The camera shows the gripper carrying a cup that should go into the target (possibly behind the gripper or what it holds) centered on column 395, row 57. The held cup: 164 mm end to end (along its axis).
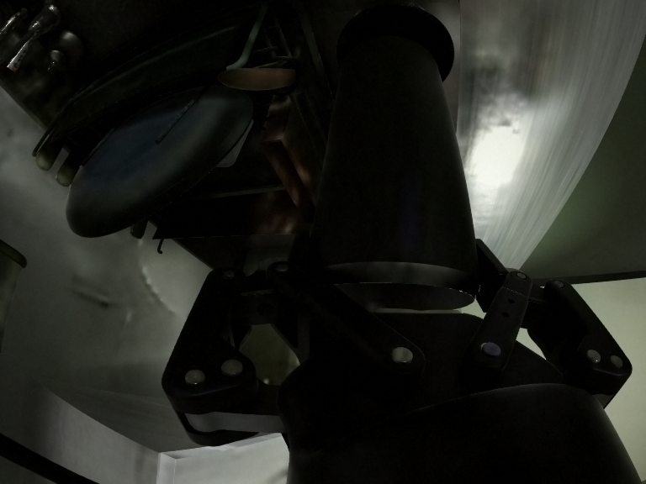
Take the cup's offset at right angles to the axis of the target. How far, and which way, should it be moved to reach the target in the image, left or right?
6.1 mm right
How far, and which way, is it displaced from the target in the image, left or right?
6.1 mm left
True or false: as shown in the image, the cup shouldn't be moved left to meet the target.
True
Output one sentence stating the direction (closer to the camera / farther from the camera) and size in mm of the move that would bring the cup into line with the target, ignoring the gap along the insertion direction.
Move it 10.2 mm closer to the camera.
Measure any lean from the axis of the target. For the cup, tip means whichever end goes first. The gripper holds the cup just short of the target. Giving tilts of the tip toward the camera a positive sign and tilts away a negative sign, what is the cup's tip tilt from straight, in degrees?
+5°
